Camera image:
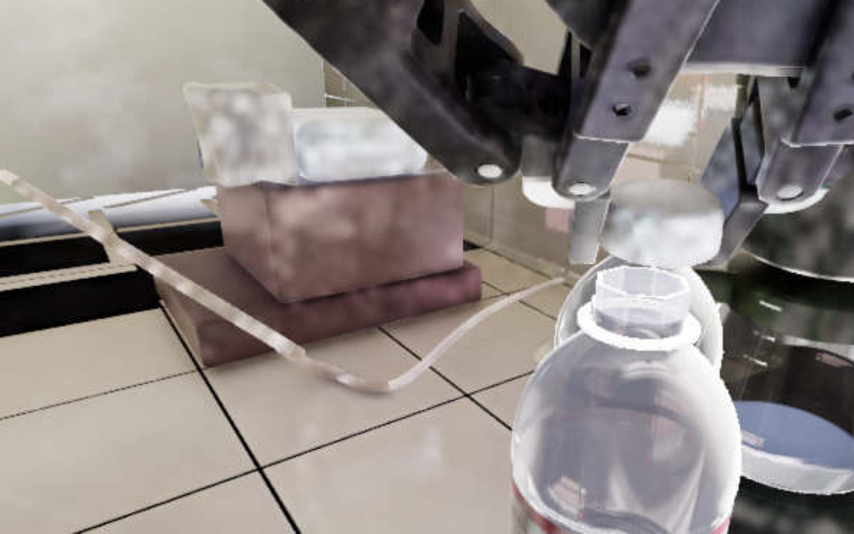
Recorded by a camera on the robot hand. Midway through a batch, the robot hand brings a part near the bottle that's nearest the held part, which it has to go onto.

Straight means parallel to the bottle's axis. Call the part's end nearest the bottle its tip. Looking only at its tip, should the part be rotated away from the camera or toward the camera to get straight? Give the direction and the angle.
Toward the camera, 9°
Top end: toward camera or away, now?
toward
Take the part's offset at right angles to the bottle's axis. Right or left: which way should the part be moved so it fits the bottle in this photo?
left
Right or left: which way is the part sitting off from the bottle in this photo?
right
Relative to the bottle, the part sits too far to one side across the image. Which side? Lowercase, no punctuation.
right
